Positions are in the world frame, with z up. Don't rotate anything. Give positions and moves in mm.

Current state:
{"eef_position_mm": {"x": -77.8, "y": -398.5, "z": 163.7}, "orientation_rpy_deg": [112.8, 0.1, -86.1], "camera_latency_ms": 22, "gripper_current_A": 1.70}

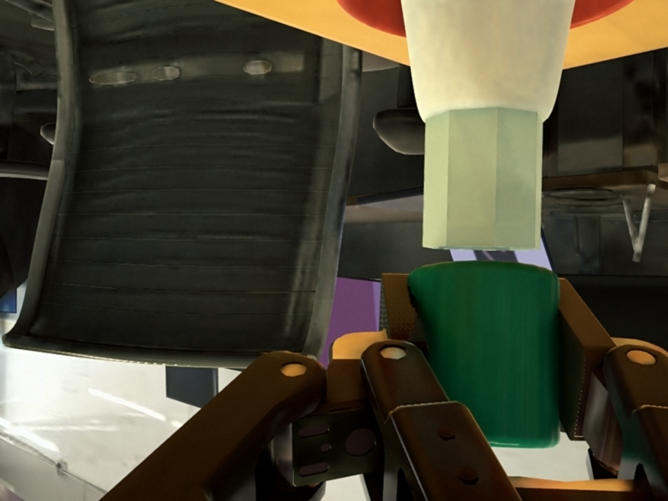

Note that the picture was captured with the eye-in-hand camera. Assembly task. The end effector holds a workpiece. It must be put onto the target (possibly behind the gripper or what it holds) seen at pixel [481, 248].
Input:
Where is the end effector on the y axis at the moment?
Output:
-398.5
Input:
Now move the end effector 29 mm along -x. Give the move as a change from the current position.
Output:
{"x": -29.0, "y": 0.0, "z": 0.0}
